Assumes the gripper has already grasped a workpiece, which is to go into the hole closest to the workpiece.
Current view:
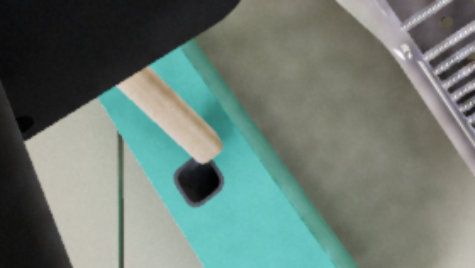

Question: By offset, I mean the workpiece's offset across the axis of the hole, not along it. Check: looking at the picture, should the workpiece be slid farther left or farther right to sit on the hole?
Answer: Farther left

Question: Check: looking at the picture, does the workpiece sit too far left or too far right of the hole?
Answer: Too far right

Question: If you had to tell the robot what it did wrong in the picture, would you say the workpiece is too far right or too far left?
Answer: I'd say it's too far right.

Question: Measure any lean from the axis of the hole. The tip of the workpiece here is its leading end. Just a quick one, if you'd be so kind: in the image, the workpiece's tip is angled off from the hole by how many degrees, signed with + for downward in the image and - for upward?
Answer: +9°

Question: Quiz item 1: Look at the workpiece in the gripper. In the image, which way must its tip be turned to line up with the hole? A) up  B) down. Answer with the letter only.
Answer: A

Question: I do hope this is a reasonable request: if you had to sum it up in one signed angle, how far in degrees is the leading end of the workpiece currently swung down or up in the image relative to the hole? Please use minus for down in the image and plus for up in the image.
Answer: -9°

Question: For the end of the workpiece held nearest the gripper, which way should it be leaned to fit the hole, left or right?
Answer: right

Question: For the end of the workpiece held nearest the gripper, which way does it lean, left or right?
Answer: left

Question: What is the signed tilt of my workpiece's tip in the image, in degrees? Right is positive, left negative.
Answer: 4°

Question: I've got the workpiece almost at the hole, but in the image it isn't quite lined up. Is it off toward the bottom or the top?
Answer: top

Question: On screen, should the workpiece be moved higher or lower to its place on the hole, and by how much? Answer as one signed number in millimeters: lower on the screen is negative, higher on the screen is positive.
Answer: -8.0 mm
